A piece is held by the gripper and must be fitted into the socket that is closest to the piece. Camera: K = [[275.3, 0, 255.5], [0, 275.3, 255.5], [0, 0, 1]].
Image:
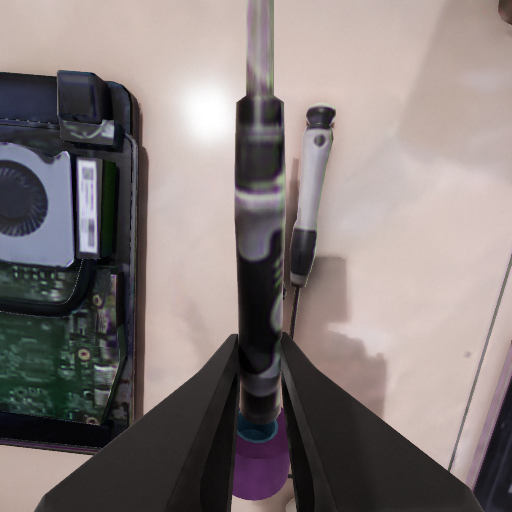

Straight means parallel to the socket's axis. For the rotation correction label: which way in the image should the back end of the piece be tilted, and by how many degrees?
Right, 5.2°
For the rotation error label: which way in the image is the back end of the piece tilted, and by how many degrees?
Left, 5.2°
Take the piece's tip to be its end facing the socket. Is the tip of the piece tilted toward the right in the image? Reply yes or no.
yes
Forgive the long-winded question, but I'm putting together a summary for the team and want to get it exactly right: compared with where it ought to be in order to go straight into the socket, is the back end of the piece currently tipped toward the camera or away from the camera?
Toward
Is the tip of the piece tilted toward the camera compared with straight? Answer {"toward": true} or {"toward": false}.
{"toward": false}
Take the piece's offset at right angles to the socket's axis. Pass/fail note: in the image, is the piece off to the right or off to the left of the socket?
Off to the right
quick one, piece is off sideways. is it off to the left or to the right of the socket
to the right
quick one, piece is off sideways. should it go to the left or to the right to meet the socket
to the left
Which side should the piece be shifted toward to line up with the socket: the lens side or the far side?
the far side
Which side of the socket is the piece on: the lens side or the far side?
the lens side
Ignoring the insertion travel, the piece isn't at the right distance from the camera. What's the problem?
It's too close to the camera.
